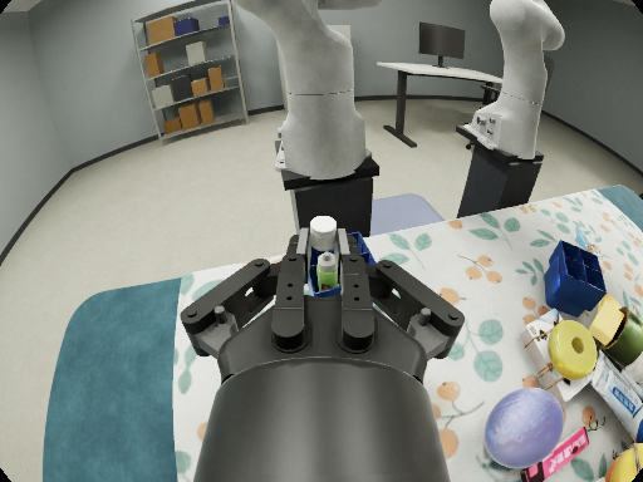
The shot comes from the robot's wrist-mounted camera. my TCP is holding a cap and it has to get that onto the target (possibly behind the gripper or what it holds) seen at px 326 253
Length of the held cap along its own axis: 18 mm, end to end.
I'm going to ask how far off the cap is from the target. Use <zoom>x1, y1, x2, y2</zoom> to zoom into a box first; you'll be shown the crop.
<zoom>270, 170, 400, 300</zoom>
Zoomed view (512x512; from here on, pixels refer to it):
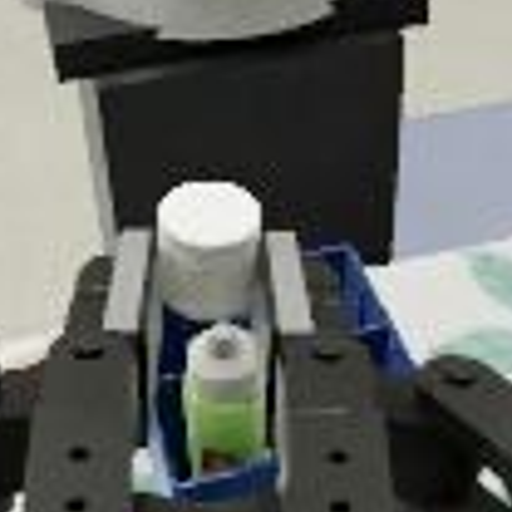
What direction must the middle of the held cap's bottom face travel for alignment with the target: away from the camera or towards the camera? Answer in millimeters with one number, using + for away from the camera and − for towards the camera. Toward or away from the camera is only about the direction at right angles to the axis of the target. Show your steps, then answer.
Bottom at (208, 287), target at (222, 330)
Gap along the axis ≈ 16.0 mm
Pushed straight on, it lands at (212, 348)
Its miss has a component of 17.4 px towards the camera
Scale that way ≈ 3.62 px/mm
Offset = 17.4 / 3.62 = 4.8 mm
=> 4.8
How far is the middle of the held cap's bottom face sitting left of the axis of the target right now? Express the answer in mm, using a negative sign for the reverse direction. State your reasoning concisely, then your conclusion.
Bottom at (208, 287), target at (222, 330)
Gap along the axis ≈ 16.0 mm
Pushed straight on, it lands at (212, 348)
Its miss has a component of 11.4 px left
Scale that way ≈ 5.11 px/mm
Offset = 11.4 / 5.11 = 2.2 mm
=> 2.2
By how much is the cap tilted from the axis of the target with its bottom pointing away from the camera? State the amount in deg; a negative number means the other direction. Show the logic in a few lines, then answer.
Bottom at (208, 287)
10 mm back along its center line: (209, 246)
If it were straight, that would be at (205, 246)
The difference has a component of 0.9 px towards the camera
At about 3.63 px/mm, that's 0.9 / 3.63 = 0.2 mm
Its top leans asin(0.2 / 10) = 1° that way, so its bottom points away from the camera
=> 1
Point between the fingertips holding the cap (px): (207, 296)
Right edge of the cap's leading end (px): (256, 286)
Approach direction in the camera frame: [0.06, 0.74, 0.67]
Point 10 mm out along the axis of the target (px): (220, 293)
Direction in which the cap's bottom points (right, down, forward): [-0.01, 0.73, 0.69]
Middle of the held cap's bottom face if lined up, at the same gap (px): (218, 269)
